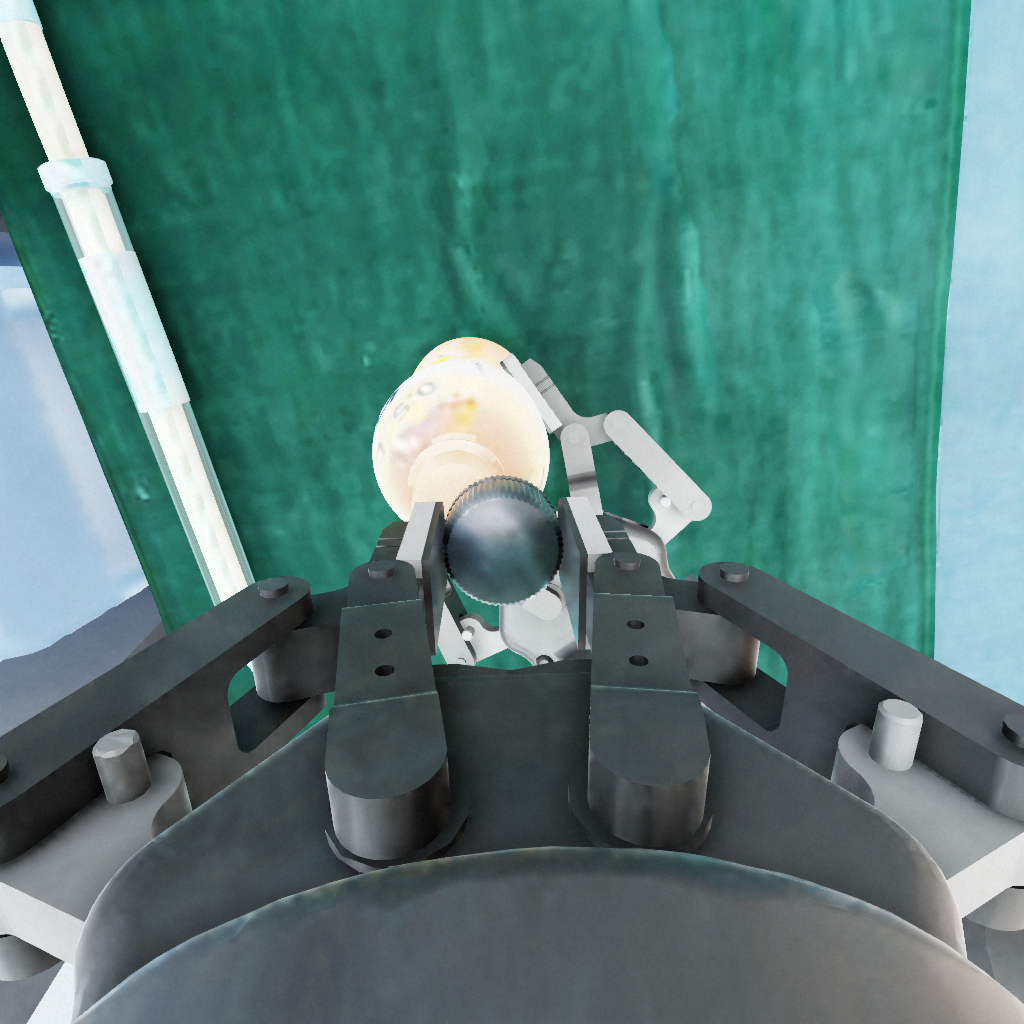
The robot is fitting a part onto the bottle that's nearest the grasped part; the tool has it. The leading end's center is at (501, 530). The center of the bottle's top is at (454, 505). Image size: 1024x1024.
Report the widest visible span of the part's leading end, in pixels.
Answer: 114 px
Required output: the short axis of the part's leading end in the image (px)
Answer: 109 px
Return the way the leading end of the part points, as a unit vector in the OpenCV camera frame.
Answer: [-0.04, -0.27, 0.96]
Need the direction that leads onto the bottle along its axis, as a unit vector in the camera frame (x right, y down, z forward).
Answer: [-0.03, -0.34, 0.94]
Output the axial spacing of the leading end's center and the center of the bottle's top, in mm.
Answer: 18.3 mm
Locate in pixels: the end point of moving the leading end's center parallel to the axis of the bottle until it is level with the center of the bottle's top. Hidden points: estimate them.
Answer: (500, 507)
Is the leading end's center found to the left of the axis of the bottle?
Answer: no
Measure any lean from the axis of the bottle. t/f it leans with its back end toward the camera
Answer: true
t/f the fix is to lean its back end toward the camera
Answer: false
